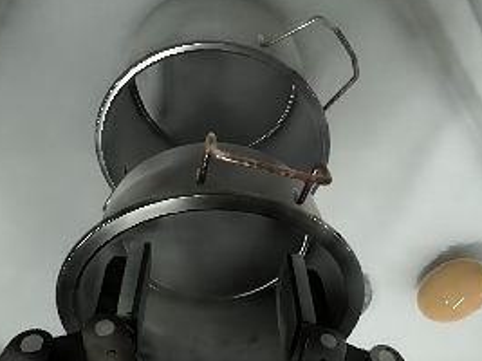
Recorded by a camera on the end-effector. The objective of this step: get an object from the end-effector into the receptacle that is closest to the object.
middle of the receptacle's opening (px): [216, 161]
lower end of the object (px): [215, 233]
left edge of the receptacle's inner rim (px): [105, 159]
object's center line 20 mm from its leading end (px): [215, 266]
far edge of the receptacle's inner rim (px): [216, 237]
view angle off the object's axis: 40 deg
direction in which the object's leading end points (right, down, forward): [-0.08, -0.69, 0.72]
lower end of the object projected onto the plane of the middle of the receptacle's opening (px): [215, 195]
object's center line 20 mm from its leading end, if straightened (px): [215, 270]
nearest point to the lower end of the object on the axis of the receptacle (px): [216, 199]
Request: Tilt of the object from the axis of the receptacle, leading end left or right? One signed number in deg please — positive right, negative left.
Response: 0
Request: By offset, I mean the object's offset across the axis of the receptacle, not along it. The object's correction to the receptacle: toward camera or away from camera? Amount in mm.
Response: Toward camera, 18.2 mm.
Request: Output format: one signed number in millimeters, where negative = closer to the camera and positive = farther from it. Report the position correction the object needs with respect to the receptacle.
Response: -18.2
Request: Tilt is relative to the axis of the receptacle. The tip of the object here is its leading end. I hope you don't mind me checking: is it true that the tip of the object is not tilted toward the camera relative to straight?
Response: Yes
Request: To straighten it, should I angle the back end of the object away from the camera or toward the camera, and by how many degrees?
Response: Away from the camera, 5 degrees
